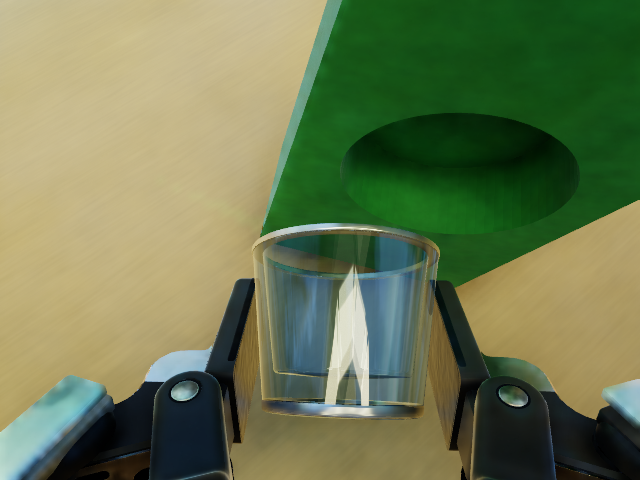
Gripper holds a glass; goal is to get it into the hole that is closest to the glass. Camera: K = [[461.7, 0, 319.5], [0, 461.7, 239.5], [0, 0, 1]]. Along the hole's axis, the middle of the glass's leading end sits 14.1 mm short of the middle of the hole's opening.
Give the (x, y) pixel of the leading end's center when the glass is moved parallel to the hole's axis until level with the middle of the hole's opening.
(352, 207)
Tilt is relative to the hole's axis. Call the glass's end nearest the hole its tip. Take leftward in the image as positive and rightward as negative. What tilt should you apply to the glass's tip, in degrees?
-7°
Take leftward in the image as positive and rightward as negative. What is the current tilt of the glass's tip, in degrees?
7°
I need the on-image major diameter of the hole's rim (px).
239 px
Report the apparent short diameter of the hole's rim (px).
121 px
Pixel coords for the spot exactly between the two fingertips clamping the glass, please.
(344, 302)
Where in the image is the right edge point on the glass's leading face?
(439, 253)
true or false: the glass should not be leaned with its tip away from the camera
false
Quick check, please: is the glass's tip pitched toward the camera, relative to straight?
Yes
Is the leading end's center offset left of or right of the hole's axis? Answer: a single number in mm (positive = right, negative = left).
-24.3
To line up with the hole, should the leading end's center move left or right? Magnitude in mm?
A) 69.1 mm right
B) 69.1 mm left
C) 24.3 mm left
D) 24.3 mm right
D
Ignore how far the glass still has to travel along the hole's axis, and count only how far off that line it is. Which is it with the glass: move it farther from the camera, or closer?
Move it closer to the camera, 16.5 mm.
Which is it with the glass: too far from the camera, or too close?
Too far from the camera, 16.5 mm.
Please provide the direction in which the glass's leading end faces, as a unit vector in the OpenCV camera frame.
[0.03, -0.95, 0.30]
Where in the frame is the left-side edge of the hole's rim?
(339, 175)
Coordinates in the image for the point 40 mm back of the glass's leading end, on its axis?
(341, 412)
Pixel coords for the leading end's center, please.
(344, 253)
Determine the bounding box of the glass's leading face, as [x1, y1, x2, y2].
[252, 222, 439, 275]
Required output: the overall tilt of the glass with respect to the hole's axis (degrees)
9°
